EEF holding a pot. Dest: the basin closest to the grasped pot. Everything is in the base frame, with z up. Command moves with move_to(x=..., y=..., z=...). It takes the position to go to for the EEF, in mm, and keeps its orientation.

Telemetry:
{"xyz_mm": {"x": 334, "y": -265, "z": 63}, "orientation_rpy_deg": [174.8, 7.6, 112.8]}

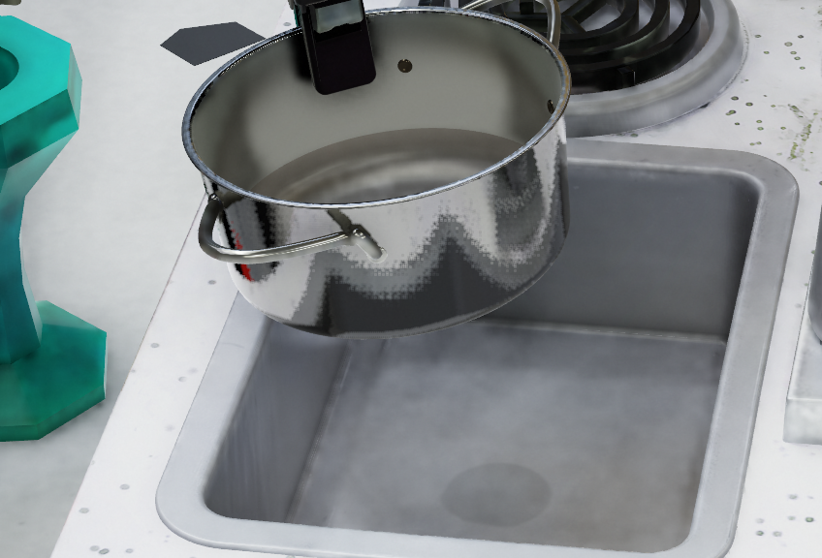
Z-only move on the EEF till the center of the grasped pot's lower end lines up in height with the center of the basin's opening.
move_to(x=334, y=-265, z=38)
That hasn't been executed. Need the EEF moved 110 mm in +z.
move_to(x=334, y=-265, z=173)
